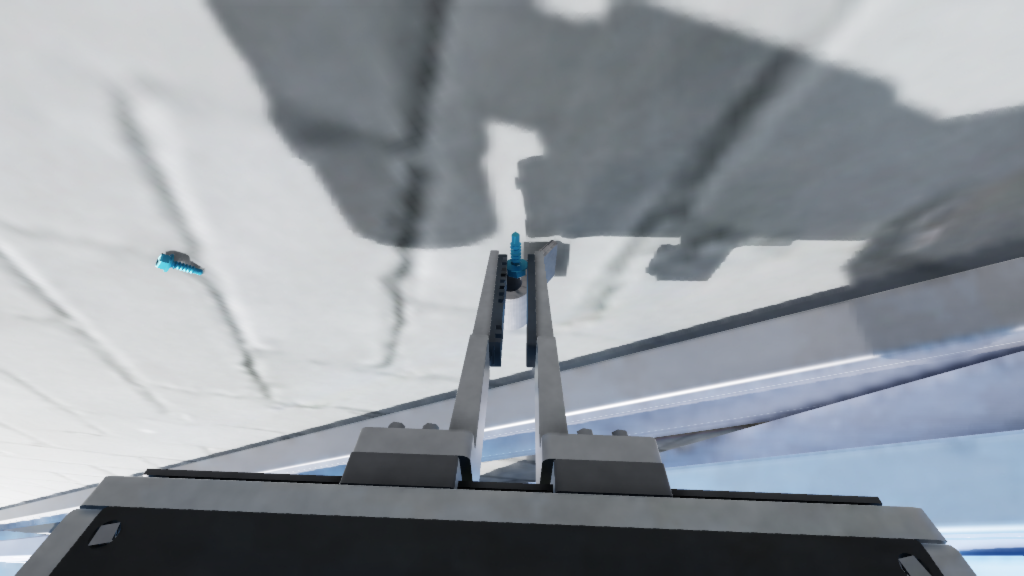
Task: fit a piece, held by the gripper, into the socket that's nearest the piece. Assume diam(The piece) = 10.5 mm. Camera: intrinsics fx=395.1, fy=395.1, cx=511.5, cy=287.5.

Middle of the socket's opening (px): (509,281)
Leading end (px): (516,273)
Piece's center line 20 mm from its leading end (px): (515,233)
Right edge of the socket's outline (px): (522,281)
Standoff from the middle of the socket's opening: 6.3 mm
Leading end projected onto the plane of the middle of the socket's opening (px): (516,282)

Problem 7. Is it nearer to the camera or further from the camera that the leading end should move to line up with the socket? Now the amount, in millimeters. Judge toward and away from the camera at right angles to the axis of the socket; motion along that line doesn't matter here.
Further, 0.5 mm

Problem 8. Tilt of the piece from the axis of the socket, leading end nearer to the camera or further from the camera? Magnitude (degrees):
Nearer, 16.7°

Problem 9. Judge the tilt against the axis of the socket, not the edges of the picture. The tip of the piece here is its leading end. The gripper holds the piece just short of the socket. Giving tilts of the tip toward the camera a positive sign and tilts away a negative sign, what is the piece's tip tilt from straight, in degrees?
+16.7°

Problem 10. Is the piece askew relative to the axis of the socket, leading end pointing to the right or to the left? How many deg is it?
Right, 0.2°
